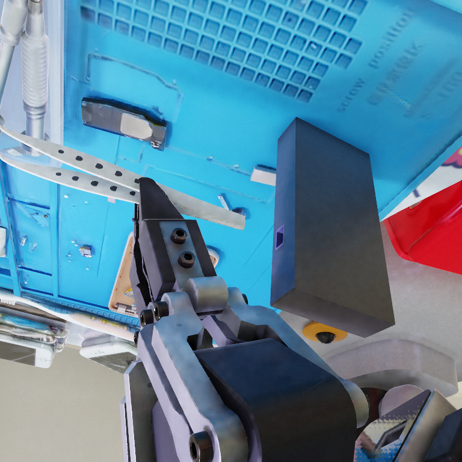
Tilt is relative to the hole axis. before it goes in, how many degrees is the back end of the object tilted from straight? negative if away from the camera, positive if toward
-7°
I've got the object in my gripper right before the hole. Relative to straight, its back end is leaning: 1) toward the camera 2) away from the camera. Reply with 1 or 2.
2
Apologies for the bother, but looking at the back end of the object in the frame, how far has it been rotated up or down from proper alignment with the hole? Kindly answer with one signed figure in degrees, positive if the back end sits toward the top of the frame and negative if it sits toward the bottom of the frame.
-4°
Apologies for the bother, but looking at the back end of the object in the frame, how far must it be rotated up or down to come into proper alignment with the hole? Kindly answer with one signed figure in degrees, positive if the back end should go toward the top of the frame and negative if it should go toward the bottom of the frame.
+4°
